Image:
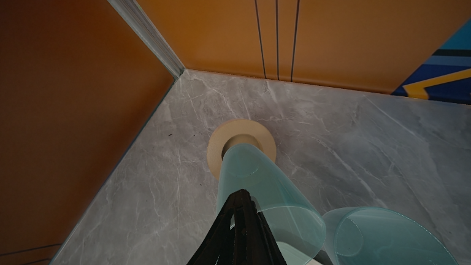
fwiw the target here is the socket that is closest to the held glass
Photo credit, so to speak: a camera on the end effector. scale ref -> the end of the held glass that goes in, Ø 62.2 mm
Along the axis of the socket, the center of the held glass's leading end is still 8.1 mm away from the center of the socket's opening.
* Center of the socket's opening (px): (243, 154)
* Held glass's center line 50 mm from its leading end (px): (250, 184)
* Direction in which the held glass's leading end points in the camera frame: [-0.14, -0.35, 0.93]
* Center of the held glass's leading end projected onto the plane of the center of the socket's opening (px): (241, 158)
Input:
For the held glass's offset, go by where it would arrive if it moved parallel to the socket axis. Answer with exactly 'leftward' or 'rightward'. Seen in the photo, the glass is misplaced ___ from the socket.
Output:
leftward
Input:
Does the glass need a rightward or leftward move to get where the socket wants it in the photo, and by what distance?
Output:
Rightward, 3 mm
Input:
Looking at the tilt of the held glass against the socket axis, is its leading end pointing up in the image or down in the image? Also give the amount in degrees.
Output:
Up, 12°
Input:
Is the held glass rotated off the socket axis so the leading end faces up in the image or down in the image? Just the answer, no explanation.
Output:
Up
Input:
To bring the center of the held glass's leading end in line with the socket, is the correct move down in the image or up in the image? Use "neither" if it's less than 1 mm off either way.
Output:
Up
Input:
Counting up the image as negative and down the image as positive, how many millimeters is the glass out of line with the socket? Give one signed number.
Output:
+5 mm
